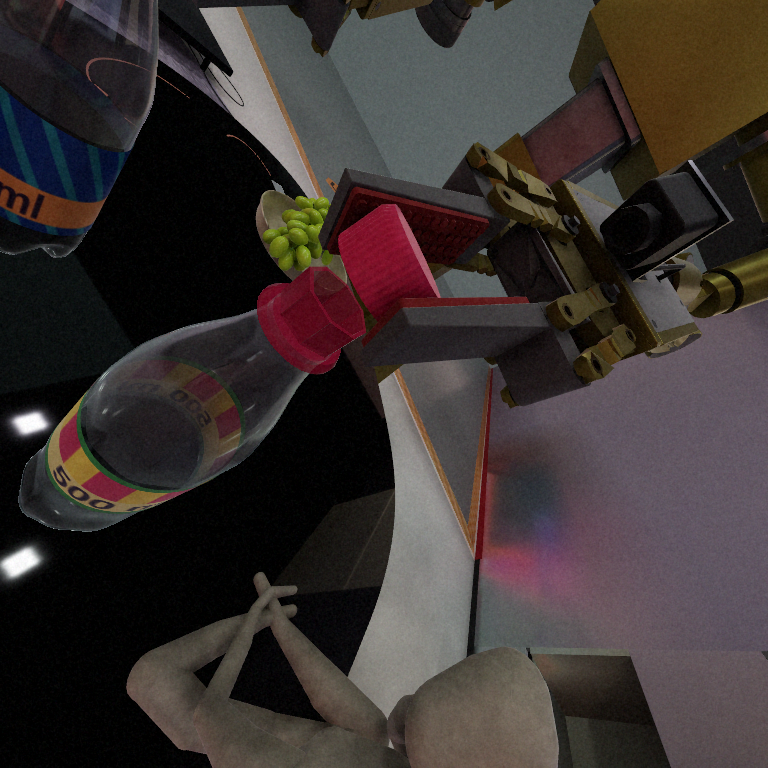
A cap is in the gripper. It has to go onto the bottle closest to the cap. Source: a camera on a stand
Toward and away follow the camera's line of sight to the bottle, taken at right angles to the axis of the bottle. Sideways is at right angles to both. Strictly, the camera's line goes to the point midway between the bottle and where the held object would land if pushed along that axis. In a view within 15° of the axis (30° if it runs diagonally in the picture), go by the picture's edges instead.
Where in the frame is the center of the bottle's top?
[340, 301]
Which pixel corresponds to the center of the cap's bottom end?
[370, 284]
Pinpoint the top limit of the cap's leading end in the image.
[342, 233]
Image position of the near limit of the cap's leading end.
[358, 294]
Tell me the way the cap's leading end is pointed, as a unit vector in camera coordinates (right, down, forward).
[-0.86, 0.38, 0.35]
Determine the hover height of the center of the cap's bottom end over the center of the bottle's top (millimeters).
10.2 mm
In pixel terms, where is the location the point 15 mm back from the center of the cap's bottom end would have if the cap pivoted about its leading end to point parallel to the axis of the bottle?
[414, 253]
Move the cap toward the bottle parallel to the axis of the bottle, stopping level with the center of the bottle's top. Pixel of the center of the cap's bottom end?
[344, 303]
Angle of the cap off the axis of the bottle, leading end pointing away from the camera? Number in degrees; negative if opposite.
-5
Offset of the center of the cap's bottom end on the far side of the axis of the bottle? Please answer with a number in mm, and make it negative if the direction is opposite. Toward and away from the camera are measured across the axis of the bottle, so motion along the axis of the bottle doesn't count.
2.2
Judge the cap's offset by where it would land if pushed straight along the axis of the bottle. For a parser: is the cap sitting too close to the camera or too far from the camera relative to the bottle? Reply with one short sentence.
It is too far from the camera.
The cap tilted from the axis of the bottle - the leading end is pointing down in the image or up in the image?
up
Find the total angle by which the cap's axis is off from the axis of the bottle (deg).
6°
